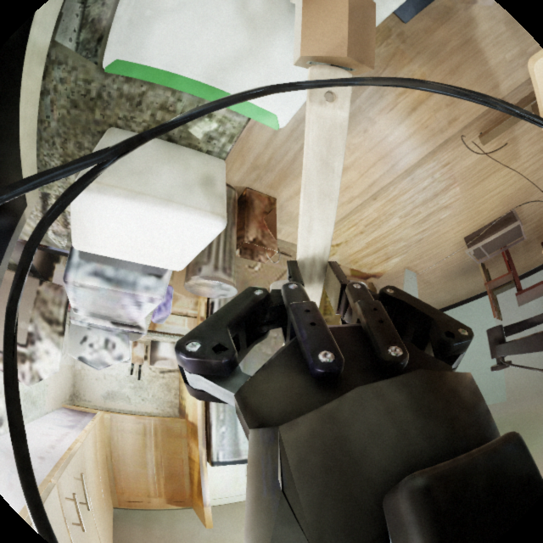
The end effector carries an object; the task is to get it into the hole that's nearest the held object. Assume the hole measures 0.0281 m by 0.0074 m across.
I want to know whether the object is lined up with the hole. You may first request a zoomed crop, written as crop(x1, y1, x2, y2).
crop(220, 20, 400, 200)
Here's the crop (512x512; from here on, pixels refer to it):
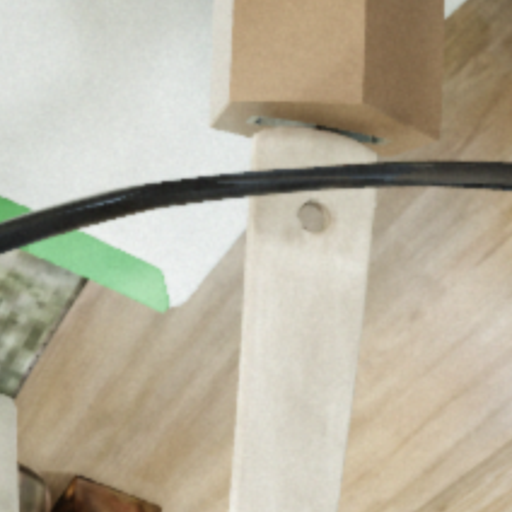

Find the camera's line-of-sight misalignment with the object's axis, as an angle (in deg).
70

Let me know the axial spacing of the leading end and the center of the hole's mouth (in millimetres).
2.0

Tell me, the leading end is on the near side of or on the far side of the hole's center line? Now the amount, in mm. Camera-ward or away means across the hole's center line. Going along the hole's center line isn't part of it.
Unclear from this view: somewhere between 10.0 mm to the near side and 0.0 mm. I'd look again from closer, or from another side.

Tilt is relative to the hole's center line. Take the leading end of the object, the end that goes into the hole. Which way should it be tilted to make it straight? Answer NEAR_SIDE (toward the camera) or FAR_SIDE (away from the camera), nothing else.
NEAR_SIDE

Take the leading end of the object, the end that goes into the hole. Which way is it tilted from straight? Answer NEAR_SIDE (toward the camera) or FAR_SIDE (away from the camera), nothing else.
FAR_SIDE

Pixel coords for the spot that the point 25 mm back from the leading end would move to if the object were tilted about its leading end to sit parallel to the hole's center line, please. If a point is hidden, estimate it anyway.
(310, 238)

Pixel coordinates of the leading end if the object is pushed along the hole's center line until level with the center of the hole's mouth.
(318, 123)

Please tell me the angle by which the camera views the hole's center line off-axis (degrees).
75

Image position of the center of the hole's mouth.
(320, 129)

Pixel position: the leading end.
(317, 131)

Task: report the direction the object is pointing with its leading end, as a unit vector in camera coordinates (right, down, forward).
[0.05, -0.87, -0.48]

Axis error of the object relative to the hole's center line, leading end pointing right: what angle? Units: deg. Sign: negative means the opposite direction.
-1

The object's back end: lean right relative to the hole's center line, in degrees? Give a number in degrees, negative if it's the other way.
+1
